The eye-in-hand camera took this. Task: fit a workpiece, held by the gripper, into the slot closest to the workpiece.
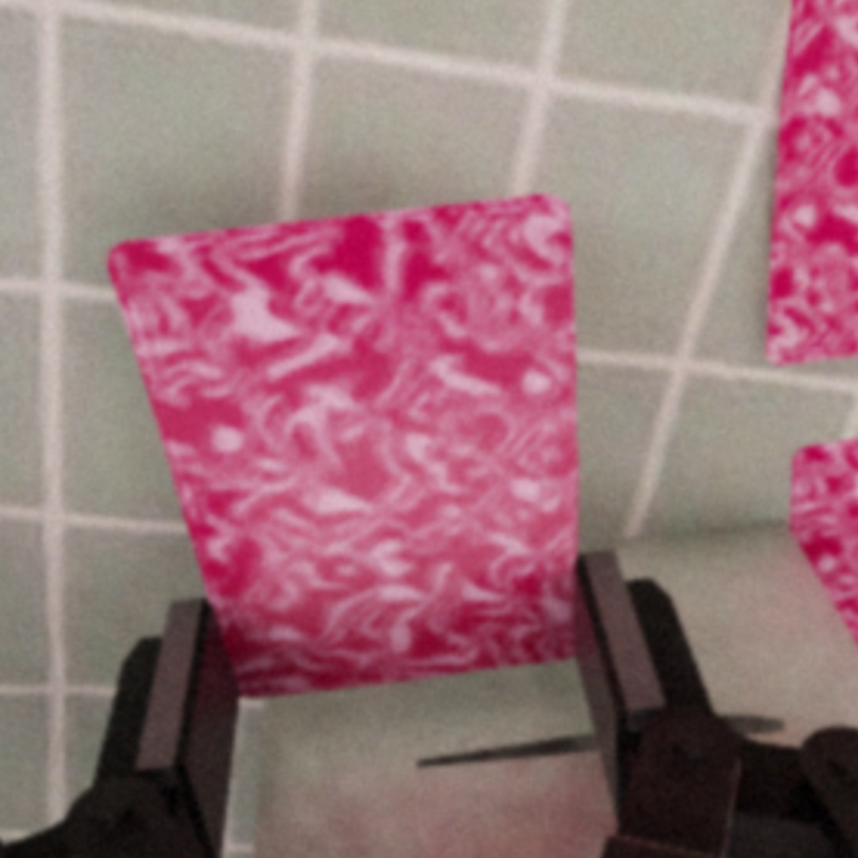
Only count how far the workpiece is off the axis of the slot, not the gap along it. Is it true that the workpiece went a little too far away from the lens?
Yes
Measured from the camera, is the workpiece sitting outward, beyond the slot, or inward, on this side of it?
Outward
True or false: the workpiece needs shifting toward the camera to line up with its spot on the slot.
True
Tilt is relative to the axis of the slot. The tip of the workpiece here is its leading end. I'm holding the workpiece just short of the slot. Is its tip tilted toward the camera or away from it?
Away from the camera.
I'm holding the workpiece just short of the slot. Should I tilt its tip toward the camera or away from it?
Toward the camera.
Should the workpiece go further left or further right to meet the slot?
right
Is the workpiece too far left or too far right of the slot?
left
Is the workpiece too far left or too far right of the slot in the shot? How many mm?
Left, 30.9 mm
